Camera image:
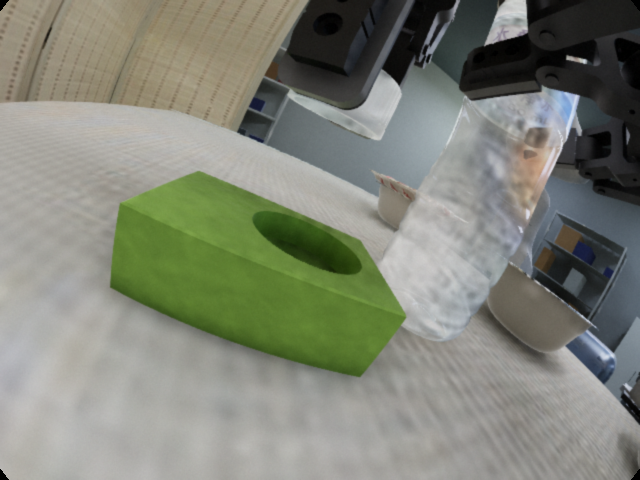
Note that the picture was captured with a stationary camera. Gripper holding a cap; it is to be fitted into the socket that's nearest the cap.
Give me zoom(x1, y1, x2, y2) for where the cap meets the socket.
zoom(160, 90, 410, 340)
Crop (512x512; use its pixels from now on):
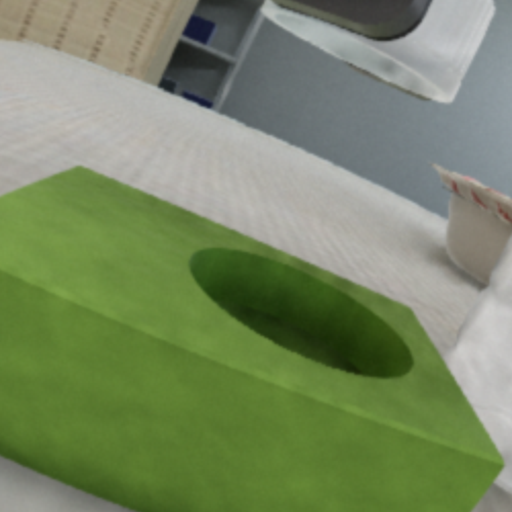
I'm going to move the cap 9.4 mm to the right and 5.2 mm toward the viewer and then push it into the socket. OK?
Yes. It's already straight, so go ahead.
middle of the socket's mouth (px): (304, 306)
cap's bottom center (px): (355, 55)
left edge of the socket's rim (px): (193, 253)
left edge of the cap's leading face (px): (261, 13)
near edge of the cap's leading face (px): (355, 39)
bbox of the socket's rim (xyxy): [189, 247, 413, 377]
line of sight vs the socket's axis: 72°
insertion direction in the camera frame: [-0.44, 0.85, 0.29]
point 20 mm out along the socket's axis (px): (365, 182)
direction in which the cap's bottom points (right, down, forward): [-0.44, 0.84, 0.31]
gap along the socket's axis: 36.2 mm
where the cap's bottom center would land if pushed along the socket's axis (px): (252, 270)
